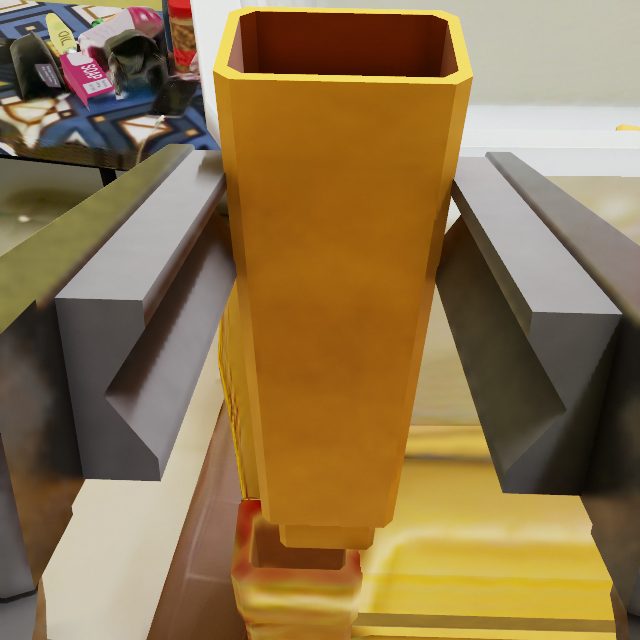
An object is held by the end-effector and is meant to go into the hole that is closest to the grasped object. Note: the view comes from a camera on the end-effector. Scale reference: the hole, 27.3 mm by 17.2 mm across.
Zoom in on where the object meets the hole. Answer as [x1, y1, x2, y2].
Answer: [180, 250, 570, 640]
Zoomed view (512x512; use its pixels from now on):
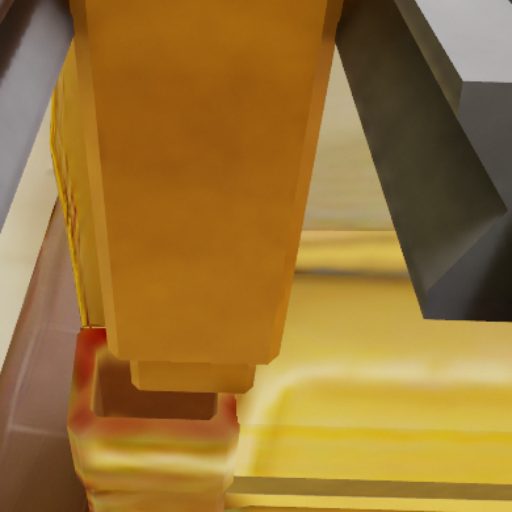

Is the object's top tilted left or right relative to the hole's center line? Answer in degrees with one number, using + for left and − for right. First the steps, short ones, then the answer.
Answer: Bottom at (193, 357)
50 mm back along its center line: (197, 225)
If it were straight, that would be at (199, 221)
The difference has a component of 1.7 px left
At about 5.6 px/mm, that's 1.7 / 5.6 = 0.3 mm
Its top leans asin(0.3 / 50) = 0° that way
Answer: 0

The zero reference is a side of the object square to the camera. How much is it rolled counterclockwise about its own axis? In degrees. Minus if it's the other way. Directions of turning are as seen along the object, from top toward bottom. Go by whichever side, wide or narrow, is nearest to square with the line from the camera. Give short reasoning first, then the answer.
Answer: Across its bottom, its midline runs from (133, 355) to (252, 358)
Square to the camera, that would run from (133, 354) to (252, 359)
So it's rolled about 0°
Answer: 0

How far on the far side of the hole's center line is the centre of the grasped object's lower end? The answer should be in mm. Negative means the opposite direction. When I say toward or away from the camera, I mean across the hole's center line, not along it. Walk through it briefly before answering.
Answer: Bottom at (193, 357), hole at (155, 380)
Gap along the axis ≈ 1.0 mm
Pushed straight in, it lands at (192, 359)
Its miss has a component of 21.9 px away from the camera
Scale that way ≈ 4.29 px/mm
Offset = 21.9 / 4.29 = 5.1 mm
Answer: 5.1

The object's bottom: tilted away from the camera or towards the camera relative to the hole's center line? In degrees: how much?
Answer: away, 1°

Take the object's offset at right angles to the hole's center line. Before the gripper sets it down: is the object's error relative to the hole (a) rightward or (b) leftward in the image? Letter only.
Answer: a

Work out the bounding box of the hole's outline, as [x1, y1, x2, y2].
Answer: [88, 342, 219, 421]

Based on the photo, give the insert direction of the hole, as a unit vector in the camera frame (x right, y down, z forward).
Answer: [-0.01, 0.69, 0.72]
